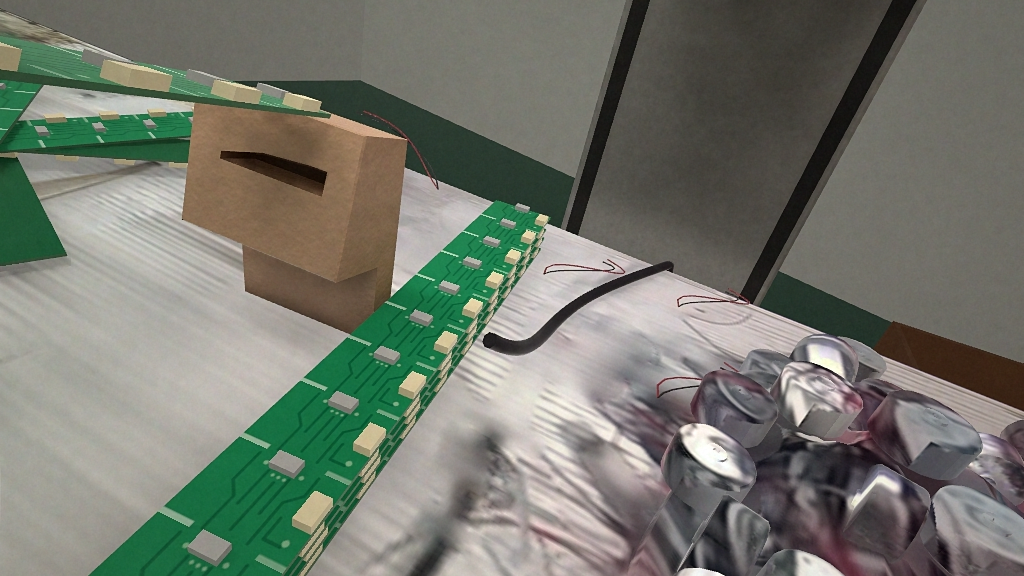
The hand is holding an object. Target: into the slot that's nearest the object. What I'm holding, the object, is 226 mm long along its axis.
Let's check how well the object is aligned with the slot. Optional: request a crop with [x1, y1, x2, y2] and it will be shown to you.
[0, 0, 550, 550]
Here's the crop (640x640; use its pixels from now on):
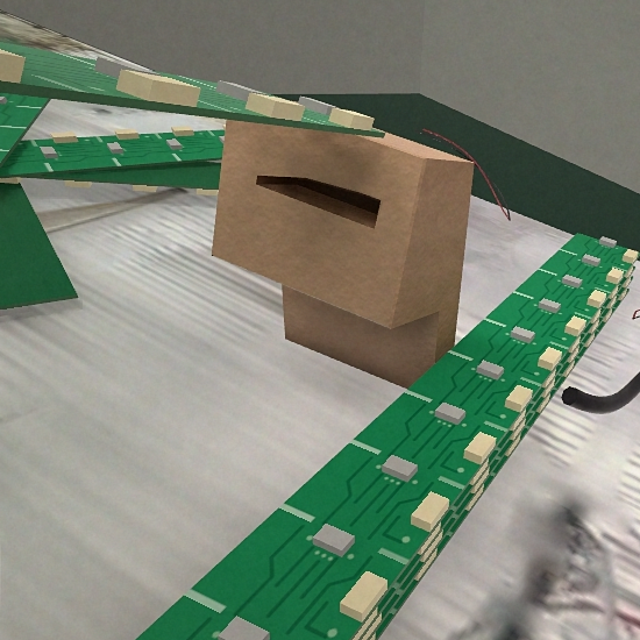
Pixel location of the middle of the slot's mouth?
(316, 191)
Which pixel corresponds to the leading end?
(323, 110)
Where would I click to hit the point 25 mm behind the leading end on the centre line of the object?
(239, 95)
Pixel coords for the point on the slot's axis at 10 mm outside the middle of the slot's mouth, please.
(285, 192)
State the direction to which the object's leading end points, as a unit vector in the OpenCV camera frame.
[0.18, -0.24, 0.95]
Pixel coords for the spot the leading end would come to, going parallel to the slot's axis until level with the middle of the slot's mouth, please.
(334, 112)
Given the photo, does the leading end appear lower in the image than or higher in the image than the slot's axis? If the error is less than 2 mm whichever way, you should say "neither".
Higher
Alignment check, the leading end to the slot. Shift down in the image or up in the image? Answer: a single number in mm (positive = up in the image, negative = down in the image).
-18.2
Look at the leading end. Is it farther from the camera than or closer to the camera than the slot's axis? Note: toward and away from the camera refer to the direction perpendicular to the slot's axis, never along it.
Closer
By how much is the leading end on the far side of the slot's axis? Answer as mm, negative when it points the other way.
-5.5
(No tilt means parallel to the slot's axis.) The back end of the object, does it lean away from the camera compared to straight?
No
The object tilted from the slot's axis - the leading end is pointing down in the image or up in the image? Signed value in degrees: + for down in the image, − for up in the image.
-1
